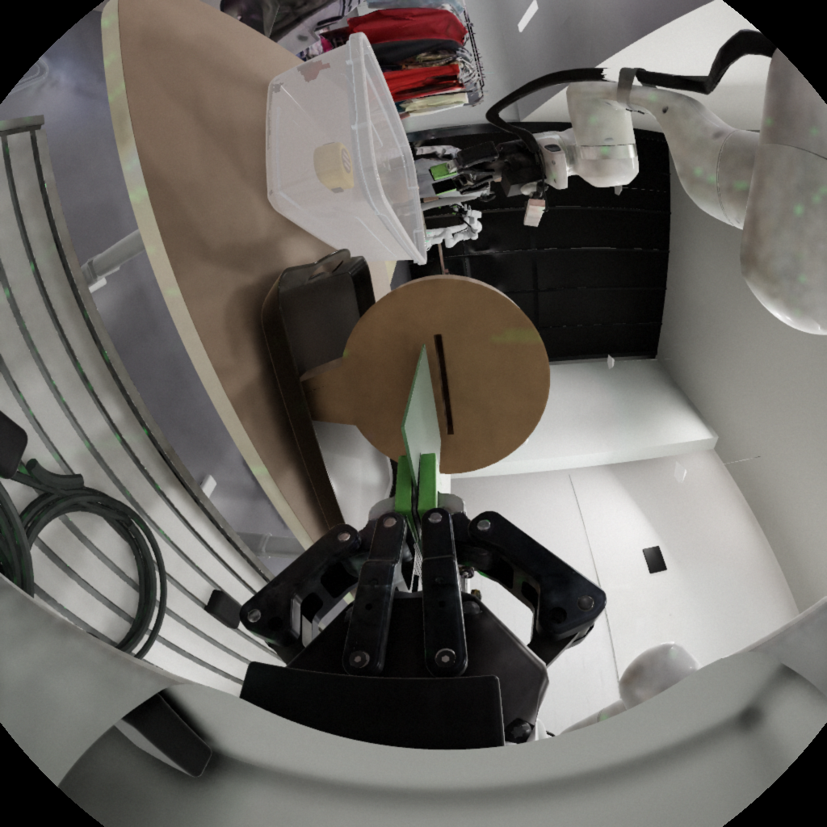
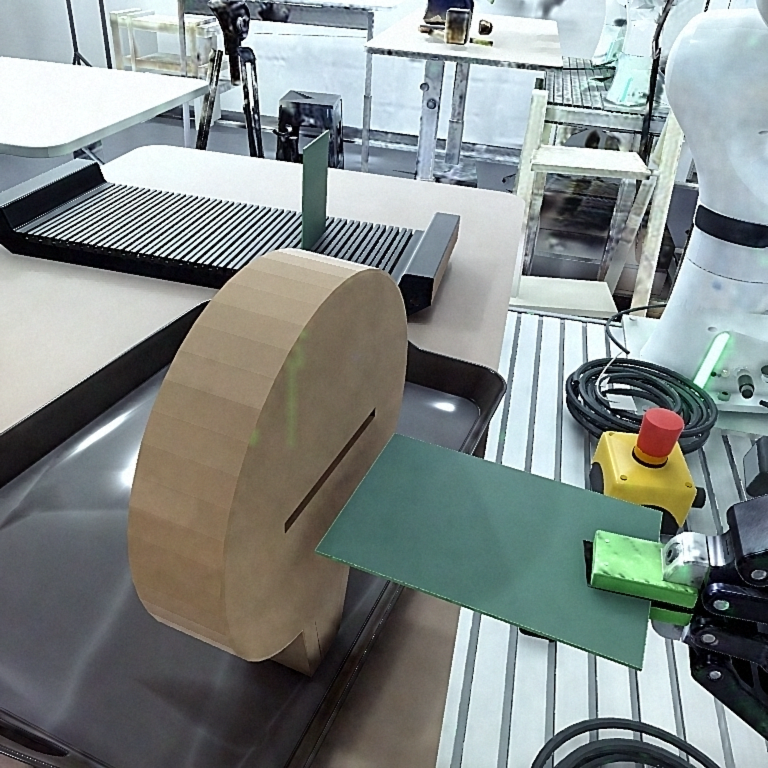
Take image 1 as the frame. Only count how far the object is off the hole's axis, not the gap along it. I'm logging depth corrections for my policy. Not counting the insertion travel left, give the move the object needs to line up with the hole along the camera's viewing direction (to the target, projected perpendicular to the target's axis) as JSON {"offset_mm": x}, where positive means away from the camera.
{"offset_mm": -2.8}
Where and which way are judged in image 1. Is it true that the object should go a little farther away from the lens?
No
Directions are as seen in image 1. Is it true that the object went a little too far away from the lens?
Yes
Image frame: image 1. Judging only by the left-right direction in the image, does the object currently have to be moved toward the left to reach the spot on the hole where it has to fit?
No
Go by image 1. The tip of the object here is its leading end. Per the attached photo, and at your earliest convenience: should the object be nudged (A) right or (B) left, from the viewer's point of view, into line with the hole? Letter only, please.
A
